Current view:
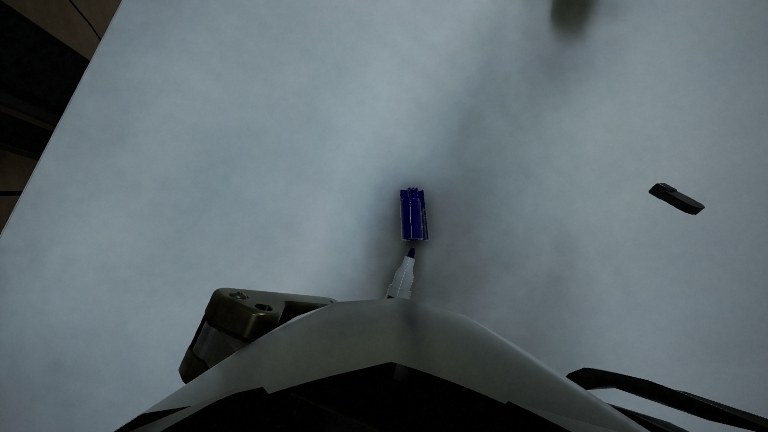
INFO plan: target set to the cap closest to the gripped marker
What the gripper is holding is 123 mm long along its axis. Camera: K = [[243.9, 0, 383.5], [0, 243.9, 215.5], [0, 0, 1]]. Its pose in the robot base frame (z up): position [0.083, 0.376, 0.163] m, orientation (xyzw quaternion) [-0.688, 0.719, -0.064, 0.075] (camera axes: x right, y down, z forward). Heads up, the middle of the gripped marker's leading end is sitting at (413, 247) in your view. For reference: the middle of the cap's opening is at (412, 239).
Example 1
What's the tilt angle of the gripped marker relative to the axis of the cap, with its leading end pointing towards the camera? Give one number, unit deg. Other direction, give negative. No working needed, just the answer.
-2.9

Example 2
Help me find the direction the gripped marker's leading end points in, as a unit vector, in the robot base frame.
[0.93, -0.36, -0.01]

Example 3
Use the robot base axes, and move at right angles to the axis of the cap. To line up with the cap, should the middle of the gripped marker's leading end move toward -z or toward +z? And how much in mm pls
Unclear from this view: probably between 25 mm -z and 3 mm -z. I'd look again from closer, or from another side.

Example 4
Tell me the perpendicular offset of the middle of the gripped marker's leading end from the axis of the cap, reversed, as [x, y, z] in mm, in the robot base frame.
[0.0, -0.6, -8.7]

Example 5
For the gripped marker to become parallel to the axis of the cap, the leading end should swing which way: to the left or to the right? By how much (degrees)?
Left, 21.0 degrees

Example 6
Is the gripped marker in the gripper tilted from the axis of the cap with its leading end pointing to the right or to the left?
Right
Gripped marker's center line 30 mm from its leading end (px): (399, 290)
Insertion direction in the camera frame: [-0.04, -0.98, 0.19]
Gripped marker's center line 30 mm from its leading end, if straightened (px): (416, 292)
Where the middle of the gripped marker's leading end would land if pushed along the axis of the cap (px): (412, 238)
